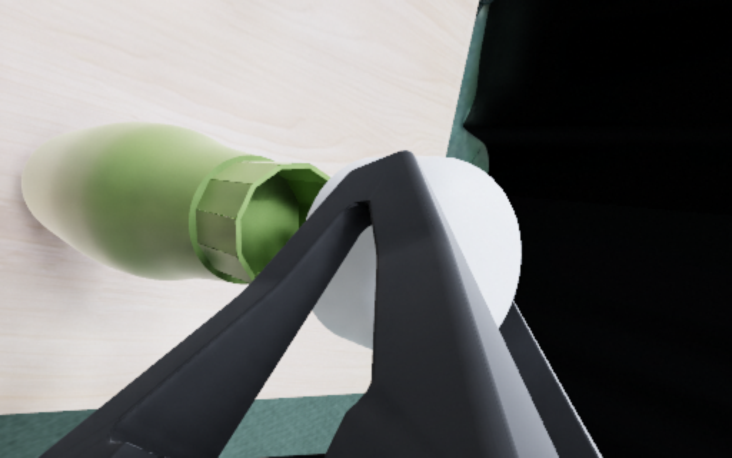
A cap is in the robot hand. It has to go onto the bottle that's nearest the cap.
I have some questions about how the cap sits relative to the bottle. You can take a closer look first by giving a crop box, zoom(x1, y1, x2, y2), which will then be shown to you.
zoom(180, 20, 590, 430)
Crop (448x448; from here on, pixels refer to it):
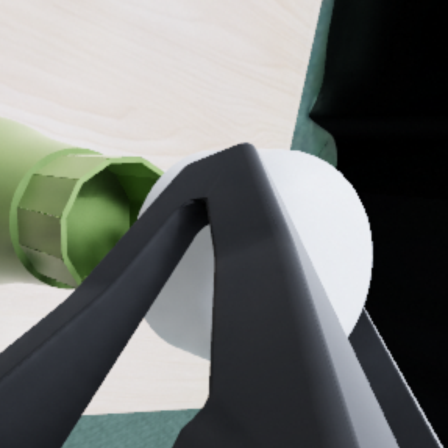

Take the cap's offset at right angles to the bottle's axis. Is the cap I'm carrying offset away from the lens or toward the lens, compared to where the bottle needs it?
It's offset away from the lens.

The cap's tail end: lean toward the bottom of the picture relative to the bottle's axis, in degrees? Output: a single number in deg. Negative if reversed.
-1

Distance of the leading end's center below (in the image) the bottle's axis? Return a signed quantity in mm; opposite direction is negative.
0

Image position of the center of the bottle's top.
(127,230)

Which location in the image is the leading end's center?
(212,251)

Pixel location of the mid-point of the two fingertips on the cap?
(278,234)

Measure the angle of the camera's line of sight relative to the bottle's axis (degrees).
35

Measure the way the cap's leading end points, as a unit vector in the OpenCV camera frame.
[-0.67, -0.11, 0.73]

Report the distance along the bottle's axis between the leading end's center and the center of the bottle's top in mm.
30 mm

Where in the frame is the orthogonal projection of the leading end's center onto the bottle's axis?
(205,247)

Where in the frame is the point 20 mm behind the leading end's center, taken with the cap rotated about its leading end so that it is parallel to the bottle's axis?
(283,267)

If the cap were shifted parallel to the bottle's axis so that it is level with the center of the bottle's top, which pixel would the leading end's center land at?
(135,233)
